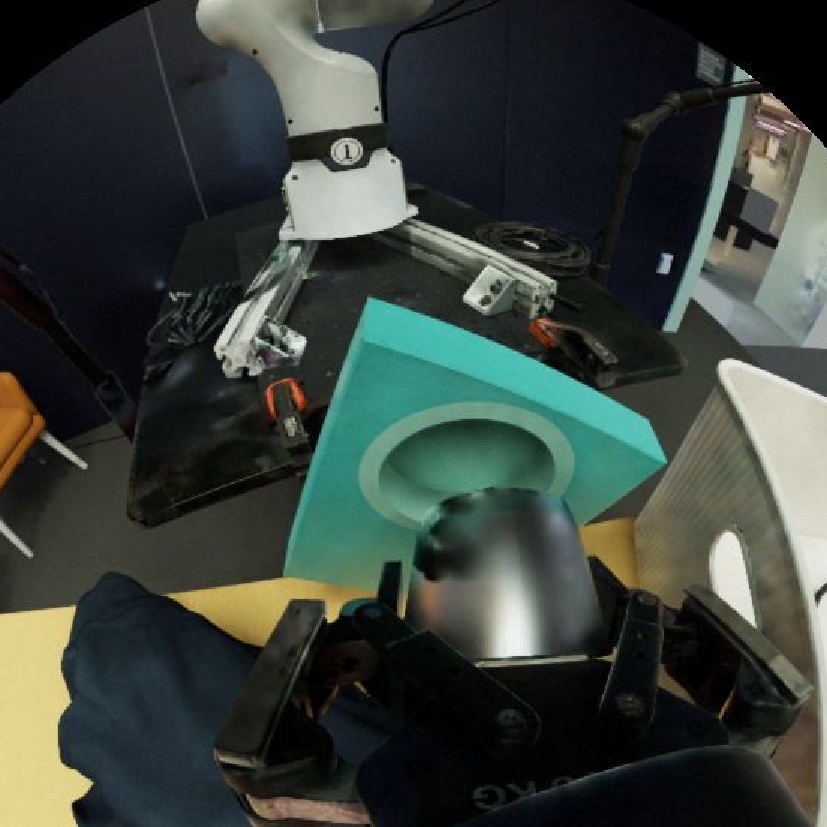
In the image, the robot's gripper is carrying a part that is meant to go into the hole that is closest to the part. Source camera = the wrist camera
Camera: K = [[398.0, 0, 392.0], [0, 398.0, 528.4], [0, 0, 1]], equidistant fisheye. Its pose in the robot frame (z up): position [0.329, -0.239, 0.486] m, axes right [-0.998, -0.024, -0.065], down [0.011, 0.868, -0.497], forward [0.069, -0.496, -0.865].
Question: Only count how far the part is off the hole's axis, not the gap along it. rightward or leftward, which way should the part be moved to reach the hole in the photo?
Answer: leftward
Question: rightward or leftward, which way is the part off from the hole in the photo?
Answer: rightward
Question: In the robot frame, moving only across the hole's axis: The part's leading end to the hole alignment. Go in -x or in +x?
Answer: +x
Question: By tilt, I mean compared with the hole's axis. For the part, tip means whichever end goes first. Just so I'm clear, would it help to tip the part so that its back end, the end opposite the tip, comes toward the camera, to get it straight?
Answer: Yes
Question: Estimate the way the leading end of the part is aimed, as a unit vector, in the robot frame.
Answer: [0.01, -0.97, 0.23]
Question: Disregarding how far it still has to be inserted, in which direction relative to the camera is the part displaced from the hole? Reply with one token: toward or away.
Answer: away
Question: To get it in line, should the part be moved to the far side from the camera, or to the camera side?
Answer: To the camera side, 12.1 mm.
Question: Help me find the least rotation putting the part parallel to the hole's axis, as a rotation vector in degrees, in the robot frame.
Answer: [13, 0, 0]
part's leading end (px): (495, 513)
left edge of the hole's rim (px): (381, 493)
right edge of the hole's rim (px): (555, 473)
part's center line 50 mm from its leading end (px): (502, 644)
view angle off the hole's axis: 54.0°
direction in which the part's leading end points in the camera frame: [0.00, -0.96, 0.28]
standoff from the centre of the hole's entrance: 7.4 mm
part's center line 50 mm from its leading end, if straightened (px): (508, 640)
